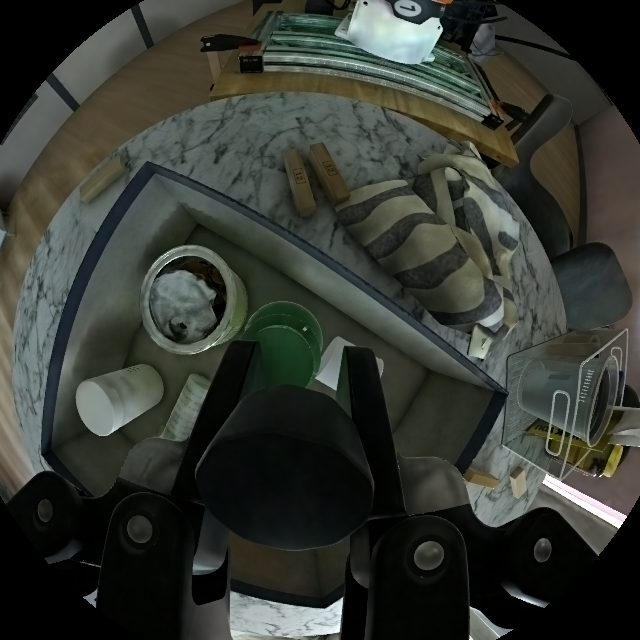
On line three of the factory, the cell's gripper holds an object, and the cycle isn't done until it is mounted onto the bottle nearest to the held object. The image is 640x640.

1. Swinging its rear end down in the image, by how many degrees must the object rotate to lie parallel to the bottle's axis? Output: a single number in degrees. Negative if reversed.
-6

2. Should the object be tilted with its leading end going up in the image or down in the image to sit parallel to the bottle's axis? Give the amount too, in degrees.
down, 6°

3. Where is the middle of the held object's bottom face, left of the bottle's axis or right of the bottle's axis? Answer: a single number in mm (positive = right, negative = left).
3.4

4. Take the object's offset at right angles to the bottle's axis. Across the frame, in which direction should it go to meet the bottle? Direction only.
left

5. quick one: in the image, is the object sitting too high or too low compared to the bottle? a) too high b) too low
b

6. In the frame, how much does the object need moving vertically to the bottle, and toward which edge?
9.3 mm, toward the top edge

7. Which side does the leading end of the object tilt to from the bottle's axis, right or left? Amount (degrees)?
right, 7°

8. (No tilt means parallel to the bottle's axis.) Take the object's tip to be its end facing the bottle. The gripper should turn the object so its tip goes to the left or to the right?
So the tip goes to the left.

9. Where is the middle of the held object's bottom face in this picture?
[291, 444]

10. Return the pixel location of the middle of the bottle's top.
[276, 364]

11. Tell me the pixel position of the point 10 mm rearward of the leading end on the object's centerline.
[284, 483]

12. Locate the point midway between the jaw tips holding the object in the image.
[300, 371]

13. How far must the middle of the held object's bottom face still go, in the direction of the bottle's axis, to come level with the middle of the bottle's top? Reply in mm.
Unclear when looking along the axis: probably 25 to 36 mm. A look from the side would settle it.

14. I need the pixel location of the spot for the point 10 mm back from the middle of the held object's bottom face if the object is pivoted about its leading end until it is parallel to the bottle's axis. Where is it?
[293, 477]

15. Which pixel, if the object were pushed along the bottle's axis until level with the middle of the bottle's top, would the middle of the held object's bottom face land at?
[289, 398]
